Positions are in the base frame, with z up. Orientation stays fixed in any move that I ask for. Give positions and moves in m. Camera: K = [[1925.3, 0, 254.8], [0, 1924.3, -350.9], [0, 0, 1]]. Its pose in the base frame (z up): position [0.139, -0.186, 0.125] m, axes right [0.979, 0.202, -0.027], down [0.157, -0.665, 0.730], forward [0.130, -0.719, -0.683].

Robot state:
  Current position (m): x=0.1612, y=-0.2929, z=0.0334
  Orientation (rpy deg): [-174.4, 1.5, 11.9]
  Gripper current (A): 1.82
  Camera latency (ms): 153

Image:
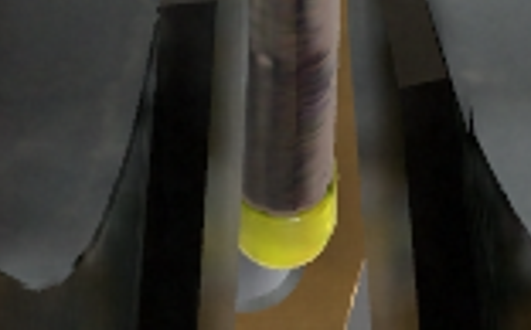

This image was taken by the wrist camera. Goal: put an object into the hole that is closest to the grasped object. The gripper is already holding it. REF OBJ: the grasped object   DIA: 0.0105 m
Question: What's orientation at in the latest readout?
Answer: [-174.4, 1.5, 11.9]
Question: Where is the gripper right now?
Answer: x=0.1612, y=-0.2929, z=0.0334
